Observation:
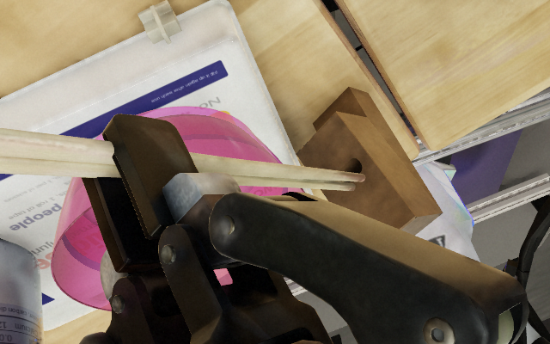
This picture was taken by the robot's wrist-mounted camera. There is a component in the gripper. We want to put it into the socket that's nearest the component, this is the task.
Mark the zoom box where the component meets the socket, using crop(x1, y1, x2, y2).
crop(280, 110, 410, 240)
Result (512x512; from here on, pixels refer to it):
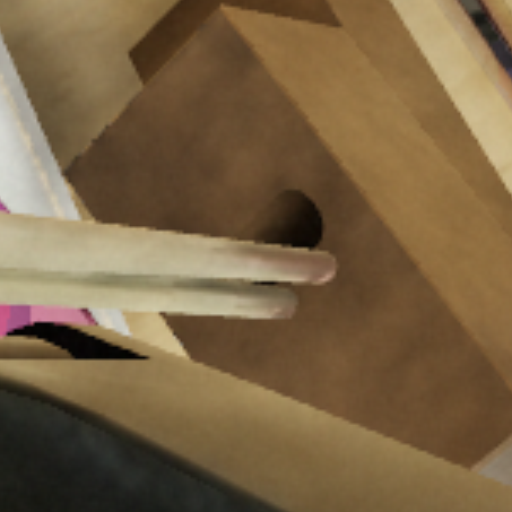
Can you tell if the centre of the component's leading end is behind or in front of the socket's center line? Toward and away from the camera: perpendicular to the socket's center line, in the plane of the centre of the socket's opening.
in front
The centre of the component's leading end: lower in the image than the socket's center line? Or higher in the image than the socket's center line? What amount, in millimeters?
5.3 mm lower
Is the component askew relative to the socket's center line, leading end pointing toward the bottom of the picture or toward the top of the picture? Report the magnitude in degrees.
3.1° down
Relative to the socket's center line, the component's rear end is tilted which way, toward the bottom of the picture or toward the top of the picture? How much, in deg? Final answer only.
3.1° up
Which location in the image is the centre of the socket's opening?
[273, 242]
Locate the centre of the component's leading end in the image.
[306, 285]
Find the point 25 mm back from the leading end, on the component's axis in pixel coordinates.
[192, 275]
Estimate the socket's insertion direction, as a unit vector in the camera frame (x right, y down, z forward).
[0.61, 0.01, 0.79]
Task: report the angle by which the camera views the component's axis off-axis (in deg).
30.1
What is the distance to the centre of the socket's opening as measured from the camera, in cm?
25.9 cm
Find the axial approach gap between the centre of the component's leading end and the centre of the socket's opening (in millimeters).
6.9
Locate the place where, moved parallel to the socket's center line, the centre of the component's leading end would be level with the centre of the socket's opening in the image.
[334, 285]
